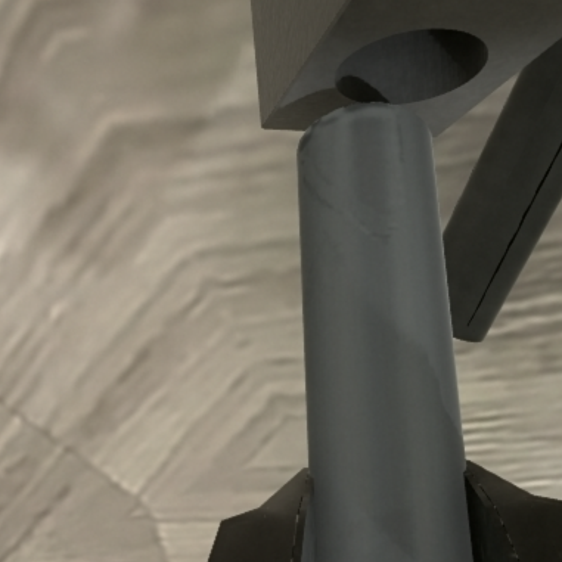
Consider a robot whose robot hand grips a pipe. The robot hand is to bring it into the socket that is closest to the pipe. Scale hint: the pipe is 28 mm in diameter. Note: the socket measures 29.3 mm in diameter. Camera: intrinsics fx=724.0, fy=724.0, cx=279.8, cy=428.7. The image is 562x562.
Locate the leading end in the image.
(363, 149)
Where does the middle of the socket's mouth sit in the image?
(409, 70)
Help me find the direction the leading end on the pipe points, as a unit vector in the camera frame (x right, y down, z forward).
[-0.03, -0.95, 0.30]
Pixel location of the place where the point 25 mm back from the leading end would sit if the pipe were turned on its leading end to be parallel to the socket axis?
(373, 269)
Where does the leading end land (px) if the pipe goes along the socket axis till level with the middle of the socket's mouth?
(359, 100)
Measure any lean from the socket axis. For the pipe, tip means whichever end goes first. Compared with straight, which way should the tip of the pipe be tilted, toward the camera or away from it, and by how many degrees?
Toward the camera, 18°
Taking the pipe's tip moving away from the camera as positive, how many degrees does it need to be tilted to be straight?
-18°
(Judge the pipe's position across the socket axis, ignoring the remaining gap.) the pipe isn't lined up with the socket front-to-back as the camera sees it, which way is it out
back, away from the camera
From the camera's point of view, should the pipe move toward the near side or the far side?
Toward the near side.
